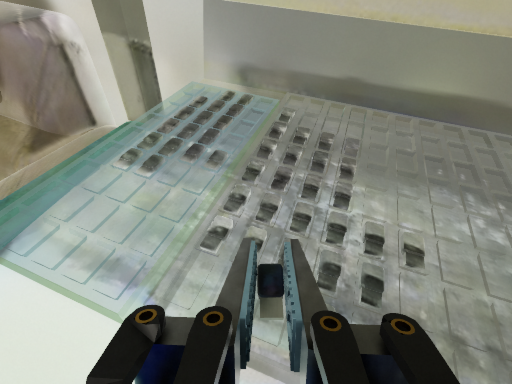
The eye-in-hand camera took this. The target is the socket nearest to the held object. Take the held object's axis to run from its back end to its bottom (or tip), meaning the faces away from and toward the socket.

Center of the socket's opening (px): (271, 310)
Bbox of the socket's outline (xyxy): [245, 278, 295, 347]
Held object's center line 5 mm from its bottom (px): (270, 289)
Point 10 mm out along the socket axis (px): (273, 302)
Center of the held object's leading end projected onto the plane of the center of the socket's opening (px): (268, 303)

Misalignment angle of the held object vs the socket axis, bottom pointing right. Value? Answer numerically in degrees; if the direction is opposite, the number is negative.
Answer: 3

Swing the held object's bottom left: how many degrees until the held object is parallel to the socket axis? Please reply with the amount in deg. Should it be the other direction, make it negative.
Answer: 3

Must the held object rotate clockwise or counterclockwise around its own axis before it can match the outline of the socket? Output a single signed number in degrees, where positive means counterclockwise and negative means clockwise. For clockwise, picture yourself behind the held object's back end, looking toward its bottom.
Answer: -20

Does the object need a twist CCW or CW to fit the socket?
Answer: It needs a 20° twist CW.

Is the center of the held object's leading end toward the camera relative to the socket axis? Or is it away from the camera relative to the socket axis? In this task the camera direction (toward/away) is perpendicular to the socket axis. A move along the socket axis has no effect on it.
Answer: Away

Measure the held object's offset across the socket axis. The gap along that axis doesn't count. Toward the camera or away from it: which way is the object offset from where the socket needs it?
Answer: Away
